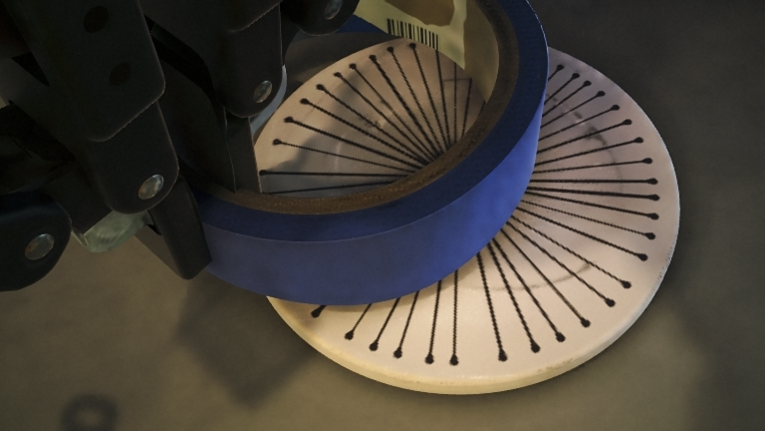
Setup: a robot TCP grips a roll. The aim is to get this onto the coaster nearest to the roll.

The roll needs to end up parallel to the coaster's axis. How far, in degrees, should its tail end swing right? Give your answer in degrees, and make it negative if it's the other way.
0
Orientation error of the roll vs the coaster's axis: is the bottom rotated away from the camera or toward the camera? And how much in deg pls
0°
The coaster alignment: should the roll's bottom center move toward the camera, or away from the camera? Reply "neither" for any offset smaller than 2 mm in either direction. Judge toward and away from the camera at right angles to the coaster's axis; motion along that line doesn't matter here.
toward
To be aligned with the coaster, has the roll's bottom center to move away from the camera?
no
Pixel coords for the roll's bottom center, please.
x=340, y=134
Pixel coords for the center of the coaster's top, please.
x=454, y=177
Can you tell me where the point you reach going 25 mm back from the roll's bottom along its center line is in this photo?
x=326, y=58
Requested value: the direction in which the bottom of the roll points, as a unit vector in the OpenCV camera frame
[0.07, 0.57, 0.82]
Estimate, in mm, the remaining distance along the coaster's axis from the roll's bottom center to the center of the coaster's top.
6 mm
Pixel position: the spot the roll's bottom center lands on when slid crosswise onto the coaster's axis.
x=454, y=162
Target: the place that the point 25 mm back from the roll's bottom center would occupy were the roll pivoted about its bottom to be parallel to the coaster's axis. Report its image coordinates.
x=326, y=58
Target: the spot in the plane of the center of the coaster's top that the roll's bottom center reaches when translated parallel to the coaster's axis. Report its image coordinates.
x=343, y=149
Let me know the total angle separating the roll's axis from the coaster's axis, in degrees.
0°
